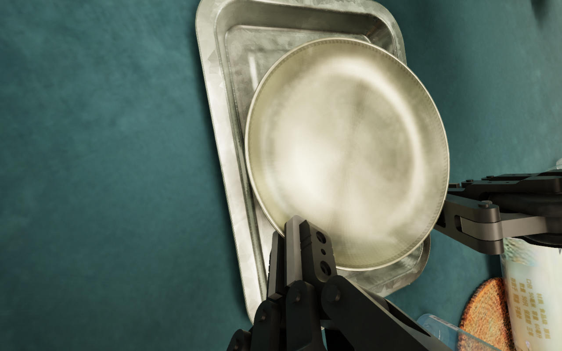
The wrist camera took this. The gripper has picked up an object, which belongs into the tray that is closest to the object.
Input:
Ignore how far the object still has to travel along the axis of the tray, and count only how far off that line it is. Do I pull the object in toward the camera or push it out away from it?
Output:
Push it out away from the camera, 17.6 mm.
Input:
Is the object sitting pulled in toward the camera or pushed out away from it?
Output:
Pulled in toward the camera, 17.6 mm.
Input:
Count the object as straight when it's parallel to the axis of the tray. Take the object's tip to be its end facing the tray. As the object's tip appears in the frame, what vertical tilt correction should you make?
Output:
Tip tilted up
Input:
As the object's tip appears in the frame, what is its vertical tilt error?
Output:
Tip tilted down
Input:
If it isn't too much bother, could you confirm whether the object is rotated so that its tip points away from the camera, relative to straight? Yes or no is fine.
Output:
Yes
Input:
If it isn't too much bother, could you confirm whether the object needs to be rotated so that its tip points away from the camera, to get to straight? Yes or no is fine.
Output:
No
